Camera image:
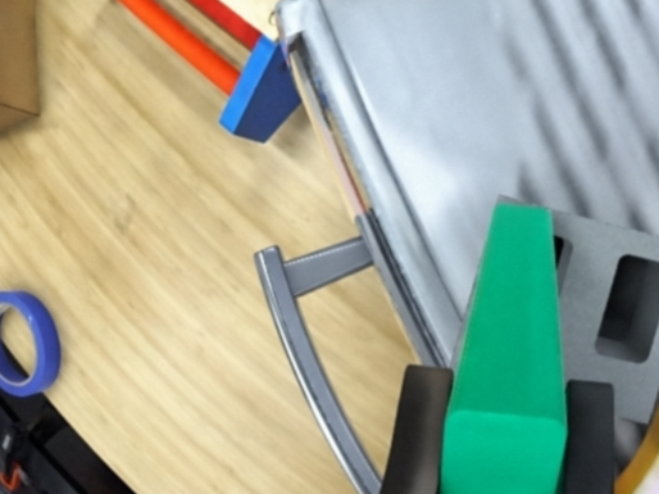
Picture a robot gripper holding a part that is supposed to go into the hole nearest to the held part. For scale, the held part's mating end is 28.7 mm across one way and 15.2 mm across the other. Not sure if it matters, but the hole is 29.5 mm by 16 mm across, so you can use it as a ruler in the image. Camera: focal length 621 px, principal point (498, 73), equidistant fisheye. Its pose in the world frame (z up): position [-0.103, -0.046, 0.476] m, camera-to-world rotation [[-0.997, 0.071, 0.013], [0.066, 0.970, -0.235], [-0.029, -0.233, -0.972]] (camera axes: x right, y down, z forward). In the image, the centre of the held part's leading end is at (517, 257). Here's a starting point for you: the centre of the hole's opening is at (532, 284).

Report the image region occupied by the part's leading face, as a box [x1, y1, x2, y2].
[483, 202, 552, 308]
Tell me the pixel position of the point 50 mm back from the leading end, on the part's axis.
(509, 353)
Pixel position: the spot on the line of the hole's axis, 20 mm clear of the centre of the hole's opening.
(534, 293)
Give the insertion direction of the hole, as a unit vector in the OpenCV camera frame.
[0.03, 0.23, 0.97]
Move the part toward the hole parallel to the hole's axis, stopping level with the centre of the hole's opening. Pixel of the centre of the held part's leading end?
(517, 255)
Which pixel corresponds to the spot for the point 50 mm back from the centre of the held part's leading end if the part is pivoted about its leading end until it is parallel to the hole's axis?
(517, 273)
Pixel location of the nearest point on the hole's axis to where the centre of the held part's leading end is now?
(533, 287)
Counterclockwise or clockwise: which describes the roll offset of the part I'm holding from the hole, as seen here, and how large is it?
Counterclockwise, 9.3°.
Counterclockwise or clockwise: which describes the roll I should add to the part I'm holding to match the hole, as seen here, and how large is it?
Clockwise, 9.3°.
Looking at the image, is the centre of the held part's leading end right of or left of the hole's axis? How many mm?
Left, 4.3 mm
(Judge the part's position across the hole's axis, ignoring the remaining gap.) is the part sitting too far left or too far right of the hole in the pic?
too far left
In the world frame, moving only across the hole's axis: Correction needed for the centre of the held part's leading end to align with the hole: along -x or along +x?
-x
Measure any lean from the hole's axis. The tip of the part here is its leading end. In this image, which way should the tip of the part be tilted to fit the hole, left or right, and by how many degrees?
Left, 1.7 degrees
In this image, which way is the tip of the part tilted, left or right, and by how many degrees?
Right, 1.7 degrees
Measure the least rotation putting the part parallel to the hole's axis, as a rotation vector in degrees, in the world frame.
[18, -3, 0]
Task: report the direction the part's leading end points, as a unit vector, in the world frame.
[-0.05, -0.31, -0.95]
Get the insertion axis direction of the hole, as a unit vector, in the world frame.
[0.00, 0.00, -1.00]
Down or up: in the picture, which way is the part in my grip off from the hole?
up
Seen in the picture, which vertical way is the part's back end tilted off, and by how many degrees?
Down, 18.1°
